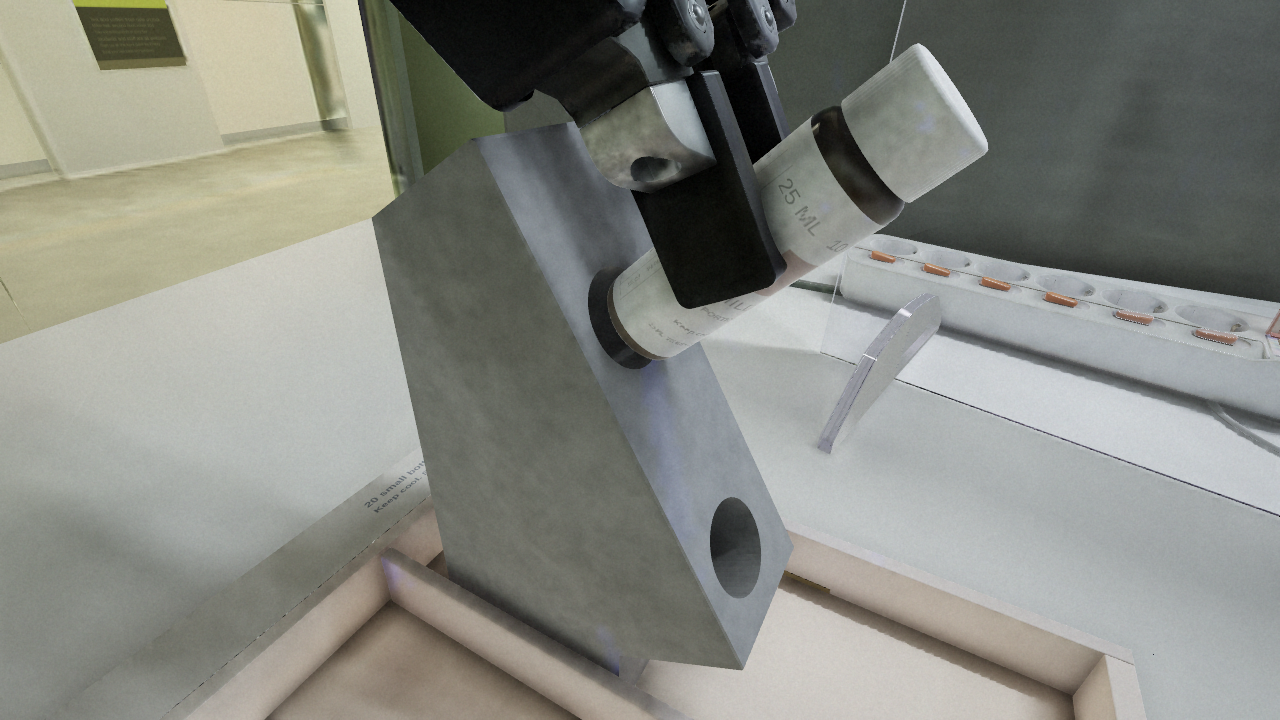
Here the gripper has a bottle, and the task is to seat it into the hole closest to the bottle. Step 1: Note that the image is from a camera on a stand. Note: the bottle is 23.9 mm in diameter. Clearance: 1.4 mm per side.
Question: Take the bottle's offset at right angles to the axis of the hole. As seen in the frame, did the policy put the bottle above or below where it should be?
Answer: Below
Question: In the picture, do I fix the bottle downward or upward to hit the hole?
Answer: Fix it upward in the picture.
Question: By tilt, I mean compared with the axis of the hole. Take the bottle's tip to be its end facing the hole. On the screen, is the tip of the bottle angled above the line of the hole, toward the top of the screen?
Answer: No
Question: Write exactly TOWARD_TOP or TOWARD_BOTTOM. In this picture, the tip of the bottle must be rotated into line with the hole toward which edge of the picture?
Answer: TOWARD_TOP
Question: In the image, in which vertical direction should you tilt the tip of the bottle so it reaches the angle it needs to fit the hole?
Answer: Up
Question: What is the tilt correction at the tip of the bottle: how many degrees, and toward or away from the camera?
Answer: 3° toward the camera
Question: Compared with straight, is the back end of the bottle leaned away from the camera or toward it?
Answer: Toward the camera
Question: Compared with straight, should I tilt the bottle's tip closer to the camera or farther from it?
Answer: Closer to the camera.
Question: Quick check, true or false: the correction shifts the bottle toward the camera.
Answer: True
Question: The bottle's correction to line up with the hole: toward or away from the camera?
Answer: Toward
